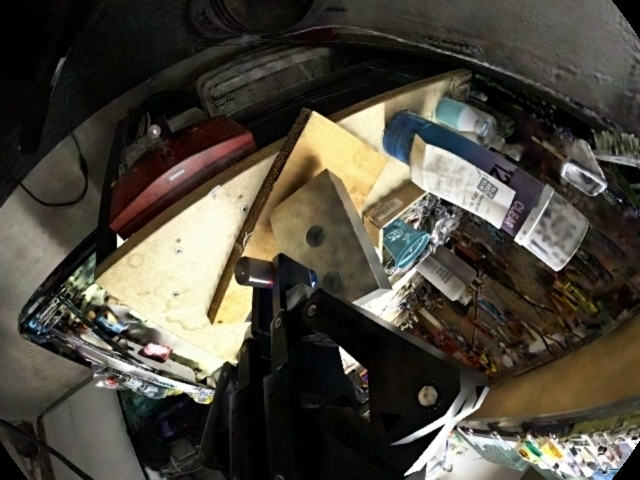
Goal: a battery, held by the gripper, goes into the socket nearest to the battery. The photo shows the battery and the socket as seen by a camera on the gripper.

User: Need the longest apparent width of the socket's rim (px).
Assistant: 25 px

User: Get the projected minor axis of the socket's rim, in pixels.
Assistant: 21 px

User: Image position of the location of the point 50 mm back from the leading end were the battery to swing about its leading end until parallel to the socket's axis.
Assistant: [244, 271]

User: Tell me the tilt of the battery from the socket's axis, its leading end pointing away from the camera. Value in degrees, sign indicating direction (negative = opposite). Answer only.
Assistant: -3.9

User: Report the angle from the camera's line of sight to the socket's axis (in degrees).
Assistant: 31.6°

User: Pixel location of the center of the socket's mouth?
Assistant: [332, 283]

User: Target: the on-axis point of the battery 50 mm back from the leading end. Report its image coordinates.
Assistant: [240, 270]

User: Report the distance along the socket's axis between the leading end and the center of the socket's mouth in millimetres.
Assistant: 35.4 mm

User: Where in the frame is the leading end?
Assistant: [308, 280]

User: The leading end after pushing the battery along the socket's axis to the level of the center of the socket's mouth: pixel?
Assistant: [338, 283]

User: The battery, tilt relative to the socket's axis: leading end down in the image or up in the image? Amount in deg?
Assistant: Down, 0.2°

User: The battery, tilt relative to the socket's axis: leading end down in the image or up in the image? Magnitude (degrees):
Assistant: Down, 0.2°

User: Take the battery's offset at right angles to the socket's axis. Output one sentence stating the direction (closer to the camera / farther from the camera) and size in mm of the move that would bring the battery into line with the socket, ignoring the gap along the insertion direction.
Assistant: Move it 5.0 mm farther from the camera.

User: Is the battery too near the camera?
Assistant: Yes

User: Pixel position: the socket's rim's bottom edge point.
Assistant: [331, 295]
